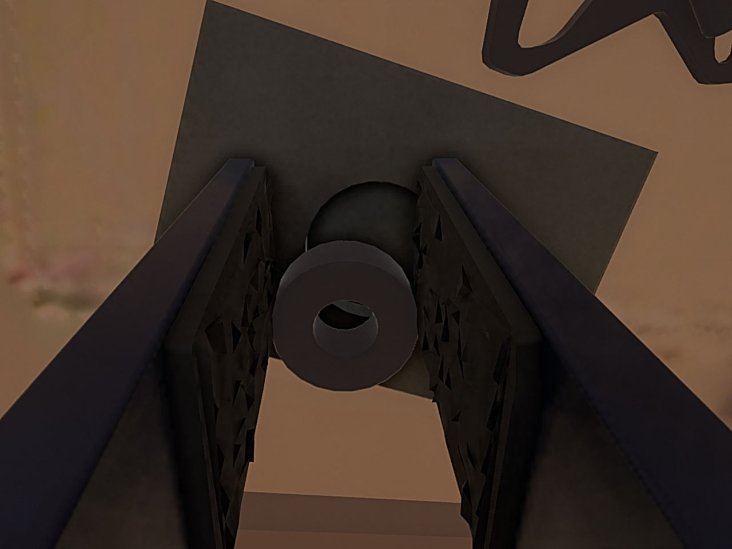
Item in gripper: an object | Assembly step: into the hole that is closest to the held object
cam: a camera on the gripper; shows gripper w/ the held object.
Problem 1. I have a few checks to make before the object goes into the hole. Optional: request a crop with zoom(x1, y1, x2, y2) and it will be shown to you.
zoom(160, 10, 580, 430)
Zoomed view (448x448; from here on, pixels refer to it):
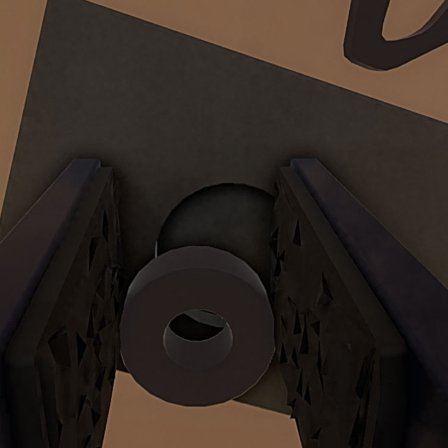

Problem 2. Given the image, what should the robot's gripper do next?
Swing the object's tail end 6 degrees to the near side, pivoting on its leading end. Move the object 6 mm right and 7 mm to the near side. Then guide it straight in.

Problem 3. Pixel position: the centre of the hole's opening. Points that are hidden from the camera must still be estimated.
(229, 257)

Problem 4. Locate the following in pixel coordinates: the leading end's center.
(196, 312)

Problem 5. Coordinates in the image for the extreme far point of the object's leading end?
(206, 373)

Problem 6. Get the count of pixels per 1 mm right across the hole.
6.2

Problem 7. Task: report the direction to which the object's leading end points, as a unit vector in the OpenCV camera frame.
[-0.05, -0.39, 0.92]

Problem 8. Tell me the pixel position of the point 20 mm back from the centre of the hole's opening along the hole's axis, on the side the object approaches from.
(239, 296)

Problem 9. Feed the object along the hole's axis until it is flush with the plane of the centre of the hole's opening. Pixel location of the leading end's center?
(196, 304)

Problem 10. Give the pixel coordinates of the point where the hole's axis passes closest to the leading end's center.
(231, 263)

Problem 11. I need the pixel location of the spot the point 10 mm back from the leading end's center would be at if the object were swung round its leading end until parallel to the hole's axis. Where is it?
(197, 335)
